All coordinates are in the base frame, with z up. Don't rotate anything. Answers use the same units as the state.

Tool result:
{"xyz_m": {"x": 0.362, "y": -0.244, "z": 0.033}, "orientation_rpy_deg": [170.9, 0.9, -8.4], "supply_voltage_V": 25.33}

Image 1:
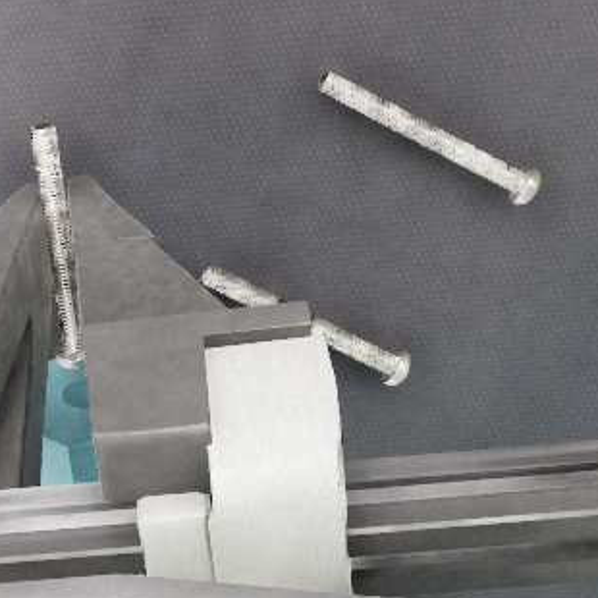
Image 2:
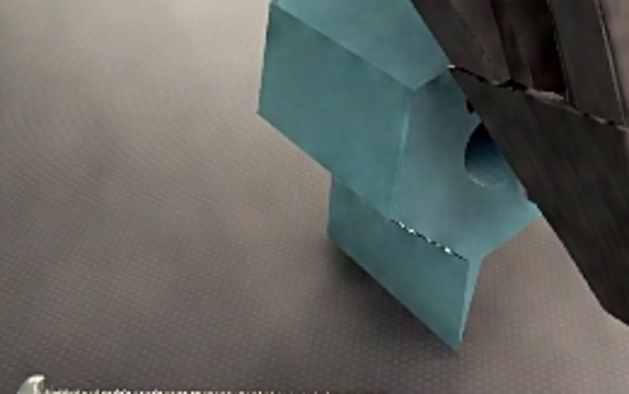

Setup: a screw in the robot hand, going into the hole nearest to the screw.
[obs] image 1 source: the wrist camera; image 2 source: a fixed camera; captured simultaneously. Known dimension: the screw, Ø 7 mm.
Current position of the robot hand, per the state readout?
{"x": 0.362, "y": -0.244, "z": 0.033}

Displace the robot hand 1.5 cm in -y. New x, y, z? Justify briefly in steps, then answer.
Now at {"x": 0.362, "y": -0.244, "z": 0.033}
Move by {"x": 0.000, "y": -0.015, "z": 0.000}
x: 0.362 + 0.000 = 0.362
y: -0.244 - 0.015 = -0.259
z: 0.033 + 0.000 = 0.033
Answer: {"x": 0.362, "y": -0.259, "z": 0.033}
